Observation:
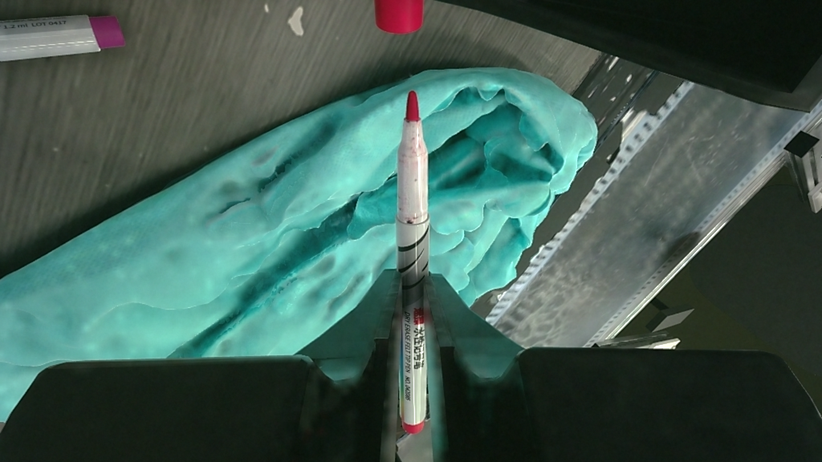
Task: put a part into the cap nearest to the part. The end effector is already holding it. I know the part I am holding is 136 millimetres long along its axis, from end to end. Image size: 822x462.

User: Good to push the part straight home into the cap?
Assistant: Not yet. Tilt the part's rear end 15° away from the camera, pivoting on its leading end. Shift the part 3 mm left and 4 mm away from the camera. Then slide it straight in.

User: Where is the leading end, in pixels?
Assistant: (412, 90)

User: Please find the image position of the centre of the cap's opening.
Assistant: (399, 23)

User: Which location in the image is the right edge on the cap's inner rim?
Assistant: (418, 23)

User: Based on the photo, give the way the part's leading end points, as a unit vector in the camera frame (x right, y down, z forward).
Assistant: [0.00, -0.84, -0.54]

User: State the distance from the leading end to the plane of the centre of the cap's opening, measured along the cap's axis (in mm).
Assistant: 14 mm

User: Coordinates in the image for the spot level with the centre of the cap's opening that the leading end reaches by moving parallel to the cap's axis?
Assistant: (413, 32)
